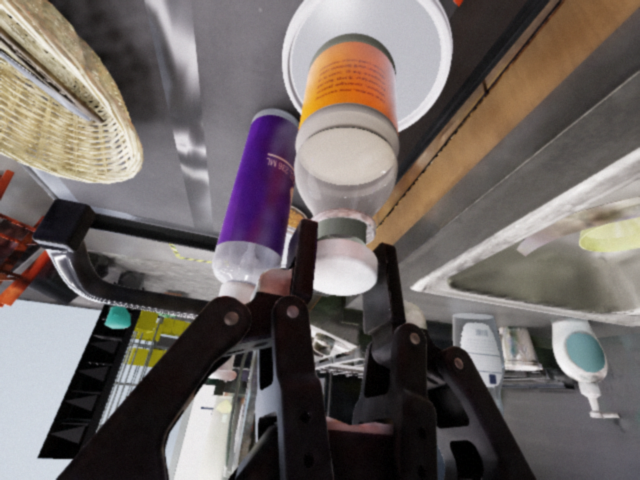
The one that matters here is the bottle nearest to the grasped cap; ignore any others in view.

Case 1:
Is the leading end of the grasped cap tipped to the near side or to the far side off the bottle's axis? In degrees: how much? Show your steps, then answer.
If it were straight, the grasped cap would be seen about 66° from end-on
It's seen about 58° from end-on
Its back end leans 66 - 58 = 8° to the near side, so its leading end points to the far side
=> Far side, 8°
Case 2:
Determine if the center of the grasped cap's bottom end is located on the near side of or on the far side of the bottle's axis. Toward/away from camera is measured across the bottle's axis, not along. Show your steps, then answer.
Leading end at (339, 261), bottle at (342, 234)
Gap along the axis ≈ 19.5 mm
Pushed straight on, it lands at (341, 224)
Its miss has a component of 9.7 px to the near side
Scale that way ≈ 0.99 px/mm
Offset = 9.7 / 0.99 = 9.8 mm
=> Near side
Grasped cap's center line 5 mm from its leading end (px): (338, 270)
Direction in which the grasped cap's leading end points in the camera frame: [0.12, -0.81, 0.58]
